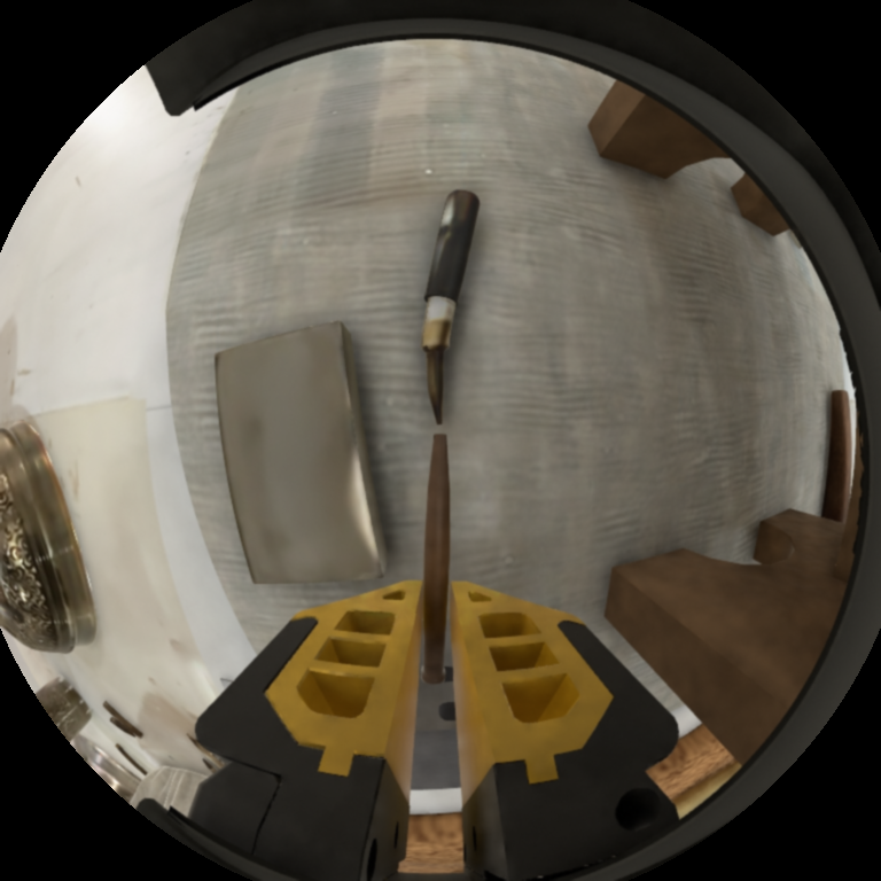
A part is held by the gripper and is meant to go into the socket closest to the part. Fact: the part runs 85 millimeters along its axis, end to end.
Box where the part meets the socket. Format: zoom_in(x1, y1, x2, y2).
zoom_in(360, 590, 510, 740)
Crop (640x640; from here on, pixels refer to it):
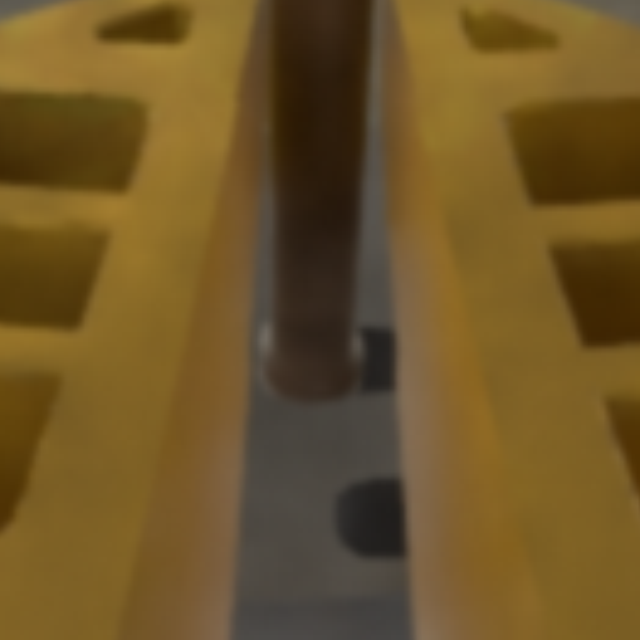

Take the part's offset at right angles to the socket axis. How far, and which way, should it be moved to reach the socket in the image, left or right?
7.3 mm right

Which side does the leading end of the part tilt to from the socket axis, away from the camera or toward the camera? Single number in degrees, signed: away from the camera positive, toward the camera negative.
10

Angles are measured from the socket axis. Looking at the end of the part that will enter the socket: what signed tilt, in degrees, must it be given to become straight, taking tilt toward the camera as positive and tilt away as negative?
10°

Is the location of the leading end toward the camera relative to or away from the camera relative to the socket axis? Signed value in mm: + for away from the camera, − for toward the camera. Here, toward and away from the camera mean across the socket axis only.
-0.3

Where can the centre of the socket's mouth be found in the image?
[392, 517]

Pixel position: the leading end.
[311, 370]

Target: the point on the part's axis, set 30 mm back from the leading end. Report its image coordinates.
[317, 129]

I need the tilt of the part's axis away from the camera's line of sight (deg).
35°

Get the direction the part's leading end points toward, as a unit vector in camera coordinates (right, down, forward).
[-0.03, 0.97, 0.24]

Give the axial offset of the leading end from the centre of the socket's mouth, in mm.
20.4 mm

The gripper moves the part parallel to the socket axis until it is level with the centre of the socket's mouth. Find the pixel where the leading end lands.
[308, 517]

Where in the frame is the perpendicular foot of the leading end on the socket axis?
[402, 371]

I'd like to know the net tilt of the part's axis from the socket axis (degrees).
10°
